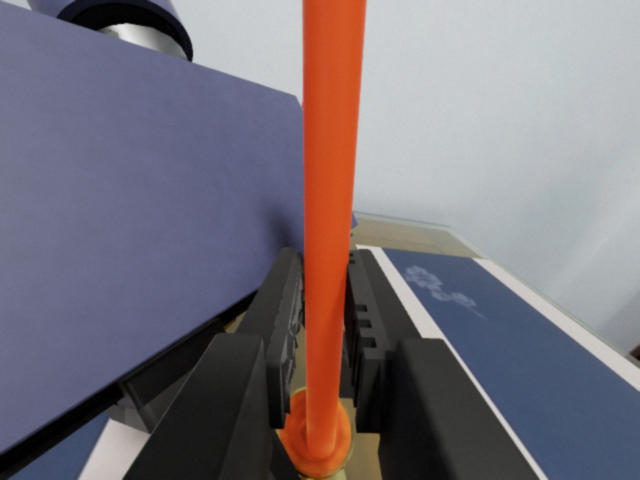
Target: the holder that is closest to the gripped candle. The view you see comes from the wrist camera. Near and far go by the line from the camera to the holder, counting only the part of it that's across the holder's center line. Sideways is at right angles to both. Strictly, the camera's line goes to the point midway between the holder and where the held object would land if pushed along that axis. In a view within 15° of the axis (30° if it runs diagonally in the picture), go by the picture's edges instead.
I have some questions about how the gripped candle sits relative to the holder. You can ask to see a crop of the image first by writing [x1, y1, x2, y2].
[260, 320, 420, 480]
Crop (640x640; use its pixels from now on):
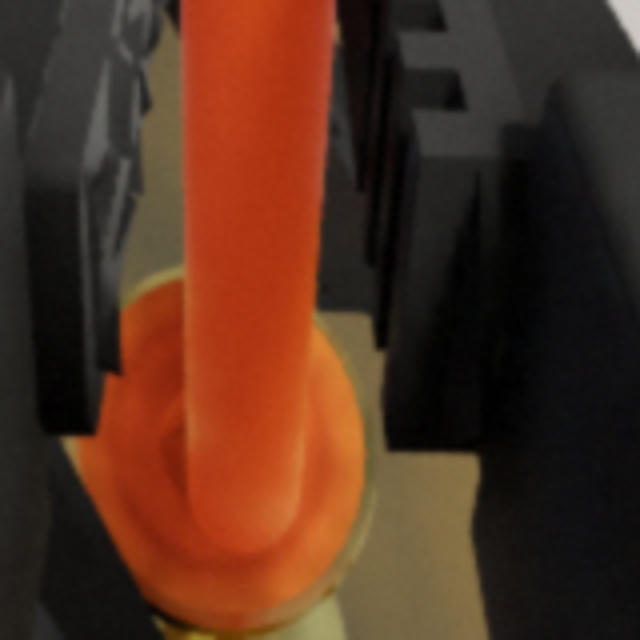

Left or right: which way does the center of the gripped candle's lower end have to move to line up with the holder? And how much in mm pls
Left, 5 mm

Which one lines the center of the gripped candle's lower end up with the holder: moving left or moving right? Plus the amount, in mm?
Left, 5 mm

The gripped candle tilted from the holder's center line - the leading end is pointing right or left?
Right

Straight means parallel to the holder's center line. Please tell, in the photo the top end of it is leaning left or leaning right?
left

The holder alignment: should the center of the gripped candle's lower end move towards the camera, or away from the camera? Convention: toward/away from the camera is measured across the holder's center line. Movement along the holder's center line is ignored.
Away

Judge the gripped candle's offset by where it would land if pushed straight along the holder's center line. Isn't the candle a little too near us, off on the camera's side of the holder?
Yes
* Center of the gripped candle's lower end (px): (243, 488)
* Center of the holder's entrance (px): (223, 420)
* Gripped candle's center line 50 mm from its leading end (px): (253, 159)
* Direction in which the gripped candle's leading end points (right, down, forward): [-0.01, 0.90, 0.44]
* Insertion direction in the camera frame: [-0.21, 0.87, 0.45]
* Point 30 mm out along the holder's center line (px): (287, 256)
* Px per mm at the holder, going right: 9.6
